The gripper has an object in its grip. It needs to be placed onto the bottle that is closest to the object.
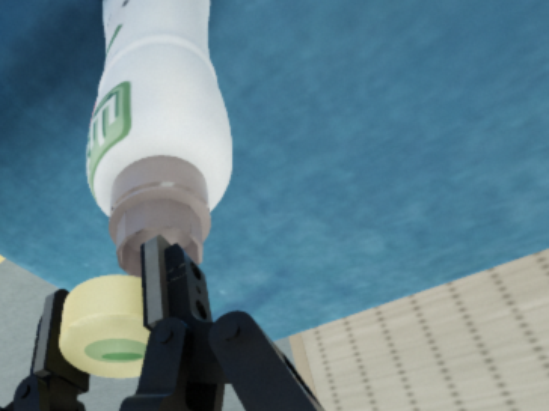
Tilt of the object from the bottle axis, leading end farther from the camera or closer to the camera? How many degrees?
farther, 5°
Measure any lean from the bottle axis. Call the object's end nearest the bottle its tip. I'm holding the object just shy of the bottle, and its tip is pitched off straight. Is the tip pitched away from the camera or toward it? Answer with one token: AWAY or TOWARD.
AWAY
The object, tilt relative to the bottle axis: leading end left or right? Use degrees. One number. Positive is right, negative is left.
-1
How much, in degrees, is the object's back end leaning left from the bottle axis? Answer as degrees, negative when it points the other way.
-1
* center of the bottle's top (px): (159, 256)
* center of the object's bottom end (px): (118, 310)
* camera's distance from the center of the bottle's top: 17.4 cm
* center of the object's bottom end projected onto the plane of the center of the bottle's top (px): (120, 255)
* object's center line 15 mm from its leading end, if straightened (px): (116, 346)
